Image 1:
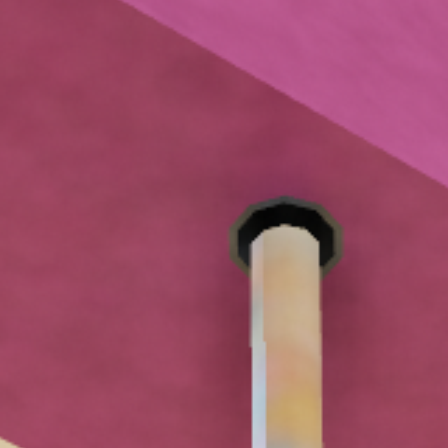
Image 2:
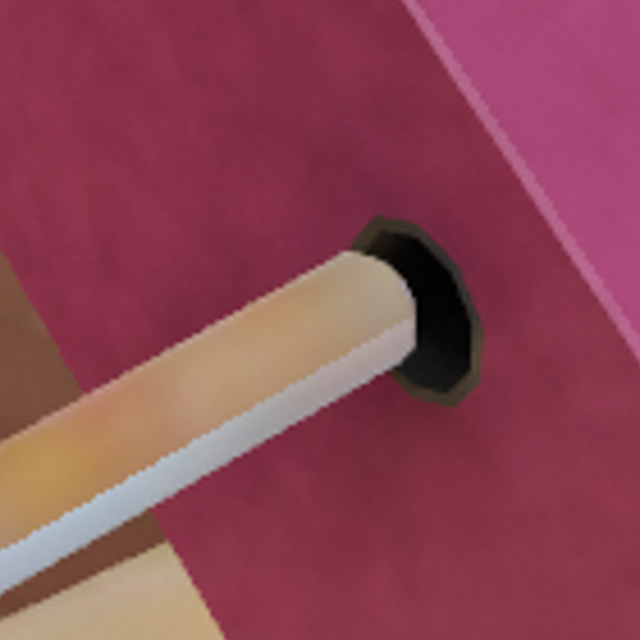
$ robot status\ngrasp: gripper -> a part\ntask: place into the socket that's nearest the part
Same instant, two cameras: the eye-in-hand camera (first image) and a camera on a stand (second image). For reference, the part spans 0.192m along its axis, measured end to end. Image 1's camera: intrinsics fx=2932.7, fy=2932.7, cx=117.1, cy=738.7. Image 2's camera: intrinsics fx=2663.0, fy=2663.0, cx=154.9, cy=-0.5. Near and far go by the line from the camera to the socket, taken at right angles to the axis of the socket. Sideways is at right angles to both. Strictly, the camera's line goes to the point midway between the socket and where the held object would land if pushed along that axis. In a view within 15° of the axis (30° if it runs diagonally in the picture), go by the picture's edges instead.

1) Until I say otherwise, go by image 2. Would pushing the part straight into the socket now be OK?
Not yet. Tilt the part's back end 4.6° toward the top of the picture and 3.5° to the near side, pivoting on its leading end. Shift the part 1 mm toward the bottom of the picture and 1 mm to the far side. Then push it straight in.
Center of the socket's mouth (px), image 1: (285, 243)
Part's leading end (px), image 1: (285, 238)
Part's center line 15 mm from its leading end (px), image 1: (286, 357)
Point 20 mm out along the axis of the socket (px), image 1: (286, 386)
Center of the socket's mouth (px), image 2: (414, 311)
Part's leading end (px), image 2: (396, 293)
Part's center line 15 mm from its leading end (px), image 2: (179, 416)
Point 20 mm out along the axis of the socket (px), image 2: (120, 444)
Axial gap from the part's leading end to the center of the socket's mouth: 1 mm
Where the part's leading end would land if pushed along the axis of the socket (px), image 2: (414, 285)
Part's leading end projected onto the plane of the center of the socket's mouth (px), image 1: (285, 229)
